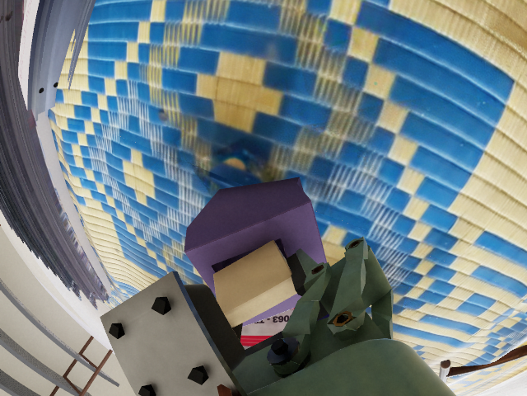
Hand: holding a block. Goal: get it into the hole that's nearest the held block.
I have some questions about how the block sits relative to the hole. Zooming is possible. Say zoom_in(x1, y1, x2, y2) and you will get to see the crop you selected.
zoom_in(180, 200, 340, 360)
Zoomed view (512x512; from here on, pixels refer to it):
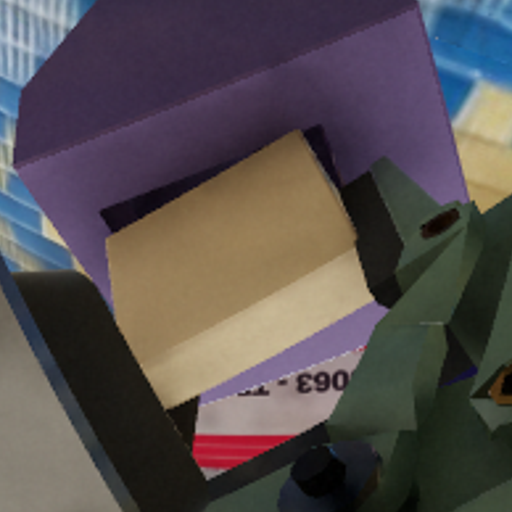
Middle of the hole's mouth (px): (248,246)
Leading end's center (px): (252,254)
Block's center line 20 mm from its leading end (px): (274,314)
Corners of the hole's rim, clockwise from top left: (97,210), (321,123), (379,273), (189,345)
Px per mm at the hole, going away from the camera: 3.1
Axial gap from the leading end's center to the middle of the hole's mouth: 3 mm
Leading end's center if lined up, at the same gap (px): (251,255)
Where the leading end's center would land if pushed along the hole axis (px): (250,246)
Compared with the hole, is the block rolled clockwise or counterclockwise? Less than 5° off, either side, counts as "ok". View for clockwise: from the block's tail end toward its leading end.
Counterclockwise
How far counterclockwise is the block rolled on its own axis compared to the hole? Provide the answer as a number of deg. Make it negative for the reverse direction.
8
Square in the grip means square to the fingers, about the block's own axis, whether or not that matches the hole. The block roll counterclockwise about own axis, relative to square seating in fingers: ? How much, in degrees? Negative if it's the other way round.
-4
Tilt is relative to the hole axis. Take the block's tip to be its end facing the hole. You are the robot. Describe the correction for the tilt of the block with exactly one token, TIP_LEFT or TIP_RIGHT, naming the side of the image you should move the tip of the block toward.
TIP_RIGHT
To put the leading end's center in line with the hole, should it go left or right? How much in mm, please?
0 mm
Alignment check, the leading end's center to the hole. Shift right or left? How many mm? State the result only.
0 mm
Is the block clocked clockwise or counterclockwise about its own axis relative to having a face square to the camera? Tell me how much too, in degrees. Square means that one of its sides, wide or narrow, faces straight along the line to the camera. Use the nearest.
14° counterclockwise
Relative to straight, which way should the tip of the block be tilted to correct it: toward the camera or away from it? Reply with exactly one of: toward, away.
toward
